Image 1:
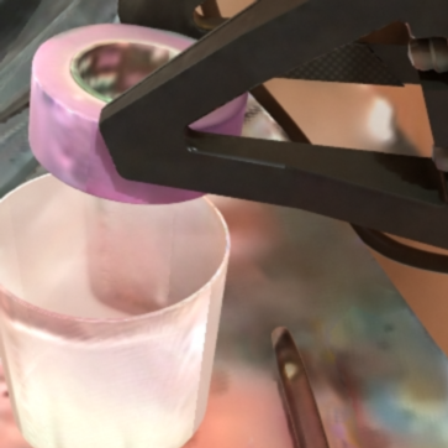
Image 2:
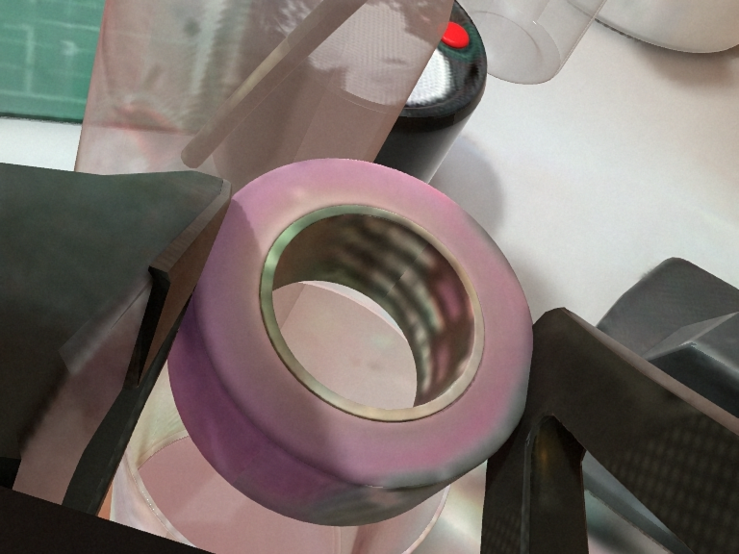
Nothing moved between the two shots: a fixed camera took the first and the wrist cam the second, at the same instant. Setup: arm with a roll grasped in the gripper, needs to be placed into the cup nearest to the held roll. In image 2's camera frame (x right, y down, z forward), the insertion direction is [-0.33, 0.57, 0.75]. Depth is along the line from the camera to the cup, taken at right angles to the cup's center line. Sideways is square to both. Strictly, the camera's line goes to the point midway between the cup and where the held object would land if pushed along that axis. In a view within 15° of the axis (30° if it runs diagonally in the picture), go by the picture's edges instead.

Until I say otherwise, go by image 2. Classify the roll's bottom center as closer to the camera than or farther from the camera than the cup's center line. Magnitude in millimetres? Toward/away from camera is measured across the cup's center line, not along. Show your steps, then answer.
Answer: Image 2: bottom at [329, 364], cup at [298, 416]
Image 1: bottom at [134, 145], cup at [106, 237]
Let g be the gap along the axis, d the offset away from image 2's camera, and s the offset to the right in image 2
s ≈ 0.0 mm
In image 2 it looks 7.9 mm out along the axis: 0.51 g + 0.86 d = 7.9
In image 1 it looks 19.0 mm out along the axis: 0.77 g + 0.23 d + 0.59 s = 19.0
Solving: g = 26.7 mm, d = -6.6 mm
So: Closer, 6.6 mm

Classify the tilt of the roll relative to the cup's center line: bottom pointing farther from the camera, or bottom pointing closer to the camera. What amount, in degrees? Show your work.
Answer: If it were straight, the roll would be seen about 35° from end-on
It's seen about 31° from end-on
Its top leans 35 - 31 = 4° closer to the camera, so its bottom points farther from the camera
So: Farther, 4°

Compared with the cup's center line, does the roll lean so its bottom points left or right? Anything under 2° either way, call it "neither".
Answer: Left
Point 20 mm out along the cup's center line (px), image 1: [104, 164]
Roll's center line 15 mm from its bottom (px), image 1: [141, 82]
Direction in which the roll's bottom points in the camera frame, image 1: [-0.23, 0.77, 0.60]
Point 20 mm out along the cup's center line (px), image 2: [335, 354]
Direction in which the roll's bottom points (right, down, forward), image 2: [-0.36, 0.48, 0.80]
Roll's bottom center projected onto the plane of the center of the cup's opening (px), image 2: [278, 448]
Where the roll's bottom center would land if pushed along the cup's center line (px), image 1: [135, 243]
